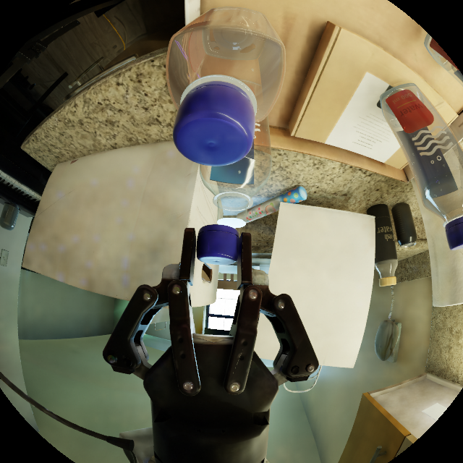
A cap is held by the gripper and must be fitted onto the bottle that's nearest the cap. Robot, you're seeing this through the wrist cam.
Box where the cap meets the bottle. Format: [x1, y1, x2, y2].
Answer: [160, 170, 260, 270]
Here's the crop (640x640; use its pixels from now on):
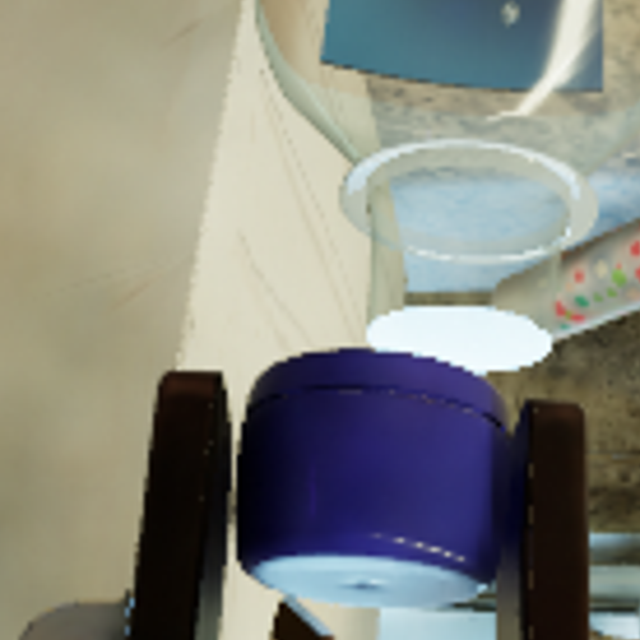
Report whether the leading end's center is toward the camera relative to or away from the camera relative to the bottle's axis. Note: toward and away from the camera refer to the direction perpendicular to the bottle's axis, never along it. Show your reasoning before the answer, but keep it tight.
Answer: Leading end at (378, 398), bottle at (459, 341)
Gap along the axis ≈ 9.7 mm
Pushed straight on, it lands at (385, 321)
Its miss has a component of 15.2 px toward the camera
Scale that way ≈ 2.95 px/mm
Offset = 15.2 / 2.95 = 5.2 mm
Answer: toward
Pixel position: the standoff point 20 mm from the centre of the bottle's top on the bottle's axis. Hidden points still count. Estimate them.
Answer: (449, 500)
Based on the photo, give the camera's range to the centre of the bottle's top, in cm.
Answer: 15.2 cm
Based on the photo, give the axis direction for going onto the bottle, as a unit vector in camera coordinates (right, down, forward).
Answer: [0.06, -0.95, 0.31]
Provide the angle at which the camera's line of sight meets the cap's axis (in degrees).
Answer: 68
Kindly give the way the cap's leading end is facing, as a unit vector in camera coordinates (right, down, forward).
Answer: [0.05, -0.93, 0.37]
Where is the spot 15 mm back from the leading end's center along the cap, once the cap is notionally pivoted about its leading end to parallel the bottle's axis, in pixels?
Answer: (368, 524)
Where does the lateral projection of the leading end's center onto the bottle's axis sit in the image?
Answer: (454, 417)
